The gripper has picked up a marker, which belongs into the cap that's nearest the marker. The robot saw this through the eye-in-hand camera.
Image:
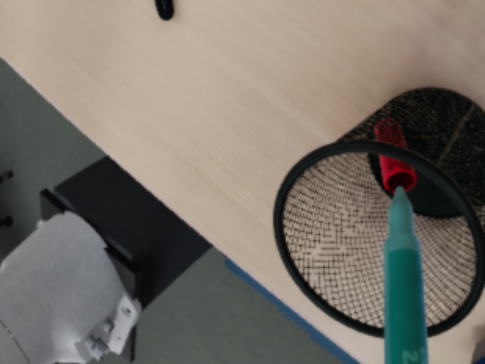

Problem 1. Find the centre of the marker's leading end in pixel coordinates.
[399, 188]
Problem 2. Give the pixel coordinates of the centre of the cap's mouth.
[400, 181]
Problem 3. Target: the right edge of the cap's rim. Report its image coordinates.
[414, 178]
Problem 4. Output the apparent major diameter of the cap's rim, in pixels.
28 px
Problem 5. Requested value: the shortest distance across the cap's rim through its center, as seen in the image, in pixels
19 px
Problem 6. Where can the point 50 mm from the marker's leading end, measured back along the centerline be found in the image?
[403, 272]
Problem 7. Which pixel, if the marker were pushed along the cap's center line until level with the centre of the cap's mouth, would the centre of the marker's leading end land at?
[397, 176]
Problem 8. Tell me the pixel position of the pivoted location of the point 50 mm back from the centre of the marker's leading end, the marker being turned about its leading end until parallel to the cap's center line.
[420, 275]
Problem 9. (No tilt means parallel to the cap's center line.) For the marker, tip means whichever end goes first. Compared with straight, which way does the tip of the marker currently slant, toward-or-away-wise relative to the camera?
Away from the camera
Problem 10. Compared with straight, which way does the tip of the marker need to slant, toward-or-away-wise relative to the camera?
Toward the camera
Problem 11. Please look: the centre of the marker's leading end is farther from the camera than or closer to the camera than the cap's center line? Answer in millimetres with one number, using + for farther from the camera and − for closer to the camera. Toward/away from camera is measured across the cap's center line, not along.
-4
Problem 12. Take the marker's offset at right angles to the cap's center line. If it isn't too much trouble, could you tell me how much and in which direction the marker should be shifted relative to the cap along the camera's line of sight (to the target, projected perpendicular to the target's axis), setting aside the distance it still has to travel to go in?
4 mm away from the camera
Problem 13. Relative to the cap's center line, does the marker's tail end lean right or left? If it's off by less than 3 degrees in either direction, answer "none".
Left
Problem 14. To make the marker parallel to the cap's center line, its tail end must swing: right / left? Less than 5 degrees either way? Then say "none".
Right
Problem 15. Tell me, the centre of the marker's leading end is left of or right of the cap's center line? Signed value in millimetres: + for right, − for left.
-1
